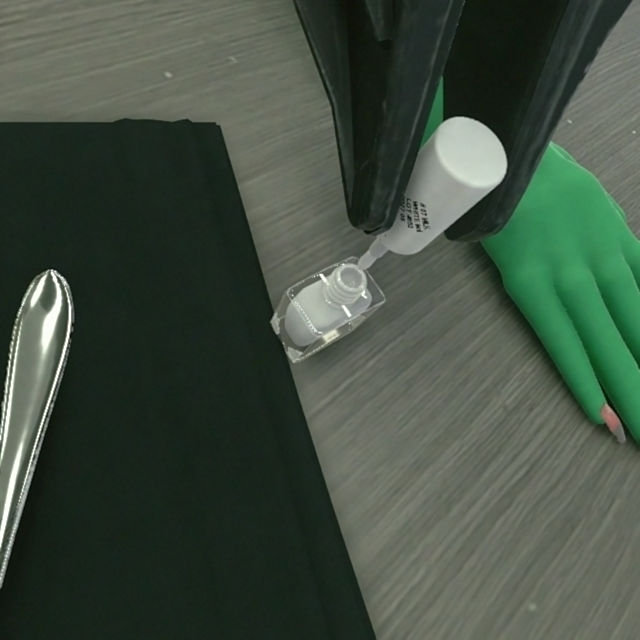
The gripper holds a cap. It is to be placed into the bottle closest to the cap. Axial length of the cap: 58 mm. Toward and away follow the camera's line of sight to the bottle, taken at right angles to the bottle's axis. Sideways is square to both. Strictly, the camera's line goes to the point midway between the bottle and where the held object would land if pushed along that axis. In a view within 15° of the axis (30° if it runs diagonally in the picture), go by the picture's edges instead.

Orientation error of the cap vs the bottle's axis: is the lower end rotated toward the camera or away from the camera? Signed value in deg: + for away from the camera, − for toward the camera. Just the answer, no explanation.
5

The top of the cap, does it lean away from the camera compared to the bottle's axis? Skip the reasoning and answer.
No

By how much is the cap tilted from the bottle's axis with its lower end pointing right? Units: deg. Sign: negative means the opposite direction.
-3

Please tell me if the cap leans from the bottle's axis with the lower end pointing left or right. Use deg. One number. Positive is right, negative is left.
-3
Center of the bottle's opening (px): (351, 277)
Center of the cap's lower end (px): (360, 267)
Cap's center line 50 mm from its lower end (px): (451, 173)
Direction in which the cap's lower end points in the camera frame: [-0.29, 0.28, 0.91]
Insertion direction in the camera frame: [-0.29, 0.37, 0.88]
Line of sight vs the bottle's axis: 35°
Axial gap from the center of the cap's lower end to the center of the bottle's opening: 6.5 mm
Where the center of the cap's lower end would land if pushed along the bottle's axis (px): (352, 277)
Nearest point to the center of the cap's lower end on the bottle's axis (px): (359, 267)
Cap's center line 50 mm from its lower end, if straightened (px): (449, 153)
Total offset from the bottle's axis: 0.2 mm
